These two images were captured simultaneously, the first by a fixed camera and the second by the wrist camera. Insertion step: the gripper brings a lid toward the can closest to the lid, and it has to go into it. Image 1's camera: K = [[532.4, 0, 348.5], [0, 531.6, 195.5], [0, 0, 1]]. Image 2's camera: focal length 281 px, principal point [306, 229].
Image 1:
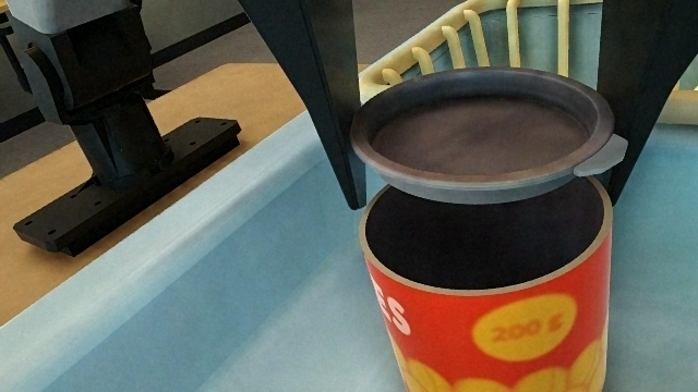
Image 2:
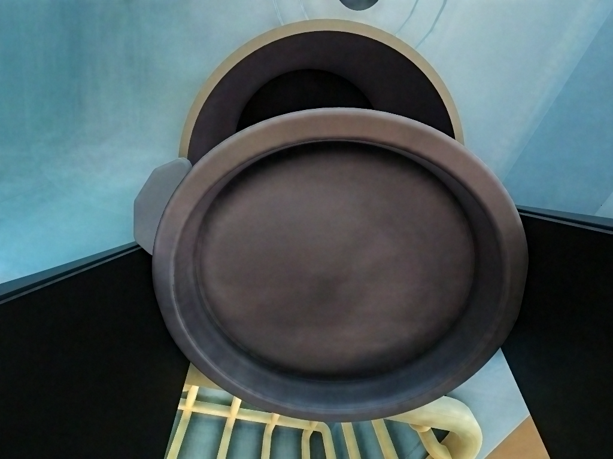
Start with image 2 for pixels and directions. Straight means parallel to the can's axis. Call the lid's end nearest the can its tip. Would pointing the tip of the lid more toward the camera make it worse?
No

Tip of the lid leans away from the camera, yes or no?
Yes

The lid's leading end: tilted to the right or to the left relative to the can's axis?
right

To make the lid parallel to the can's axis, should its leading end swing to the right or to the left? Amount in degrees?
5.0° left

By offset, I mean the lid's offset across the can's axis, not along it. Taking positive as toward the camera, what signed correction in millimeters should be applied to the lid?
+15.7 mm
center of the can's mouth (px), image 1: [477, 210]
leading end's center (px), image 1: [475, 142]
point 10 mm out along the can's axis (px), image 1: [473, 177]
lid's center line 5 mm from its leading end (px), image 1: [474, 126]
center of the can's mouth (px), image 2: [323, 190]
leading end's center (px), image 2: [331, 280]
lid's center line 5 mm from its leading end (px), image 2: [332, 294]
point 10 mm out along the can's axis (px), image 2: [329, 205]
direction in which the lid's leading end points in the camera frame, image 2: [0.05, -0.39, 0.92]
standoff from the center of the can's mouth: 11.3 mm
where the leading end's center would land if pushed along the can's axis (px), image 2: [325, 253]
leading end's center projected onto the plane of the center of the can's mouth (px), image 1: [479, 178]

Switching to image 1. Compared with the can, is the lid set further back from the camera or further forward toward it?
Further back

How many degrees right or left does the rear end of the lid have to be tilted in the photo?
5.3° left.

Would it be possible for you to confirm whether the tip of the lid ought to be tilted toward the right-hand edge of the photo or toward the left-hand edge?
It ought to be tilted toward the right-hand edge.
